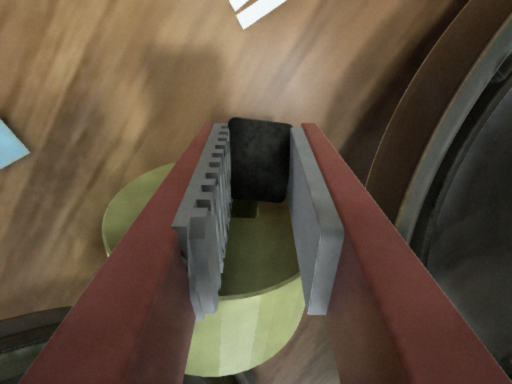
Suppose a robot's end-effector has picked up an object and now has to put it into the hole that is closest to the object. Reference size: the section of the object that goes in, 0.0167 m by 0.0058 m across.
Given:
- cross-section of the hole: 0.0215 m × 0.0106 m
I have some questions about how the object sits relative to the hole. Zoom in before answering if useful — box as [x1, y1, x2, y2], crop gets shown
[100, 40, 370, 310]
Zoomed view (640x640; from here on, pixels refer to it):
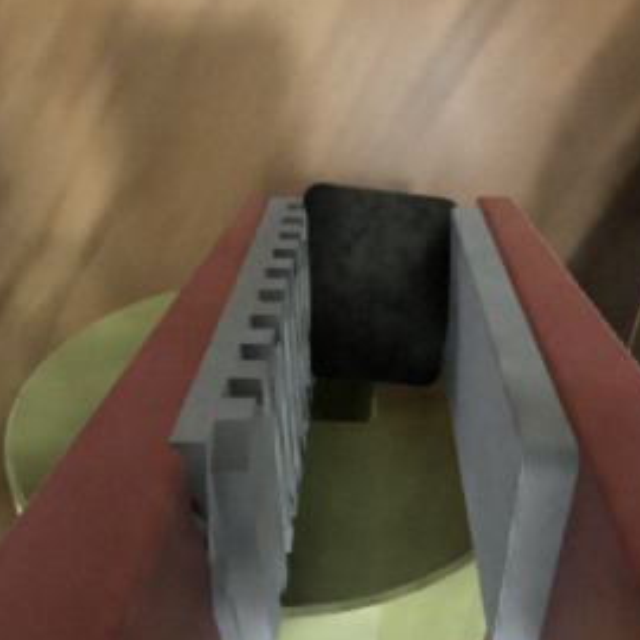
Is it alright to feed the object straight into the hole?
Not yet. Tilt the object's back end 19° toward the viewer, pivoting on its leading end. Roll it 4° anticlockwise, as seen from its back end. Move the object 10 mm to the left and 3 mm away from the viewer. Then slide it straight in.
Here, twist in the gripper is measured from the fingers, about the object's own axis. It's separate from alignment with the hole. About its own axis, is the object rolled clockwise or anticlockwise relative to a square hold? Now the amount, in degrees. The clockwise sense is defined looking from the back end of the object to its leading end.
1° anticlockwise
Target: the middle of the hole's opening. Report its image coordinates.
x=287, y=391
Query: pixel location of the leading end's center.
x=369, y=382
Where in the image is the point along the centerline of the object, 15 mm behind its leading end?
x=381, y=250
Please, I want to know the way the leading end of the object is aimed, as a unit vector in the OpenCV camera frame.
[-0.08, 0.96, 0.25]
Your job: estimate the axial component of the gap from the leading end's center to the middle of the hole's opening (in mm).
4
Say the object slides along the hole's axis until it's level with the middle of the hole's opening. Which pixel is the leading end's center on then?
x=366, y=409
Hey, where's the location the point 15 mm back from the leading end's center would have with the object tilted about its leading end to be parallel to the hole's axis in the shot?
x=383, y=262
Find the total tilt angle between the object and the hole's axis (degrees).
19
